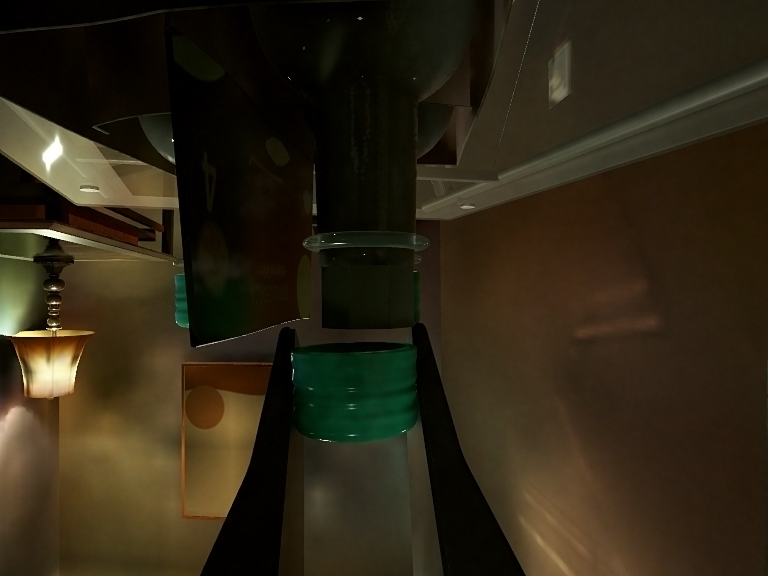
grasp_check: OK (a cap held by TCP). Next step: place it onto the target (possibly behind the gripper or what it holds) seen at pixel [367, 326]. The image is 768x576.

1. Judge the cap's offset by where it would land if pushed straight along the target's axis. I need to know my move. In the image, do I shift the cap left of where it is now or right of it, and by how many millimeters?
Right of it, 2.8 mm
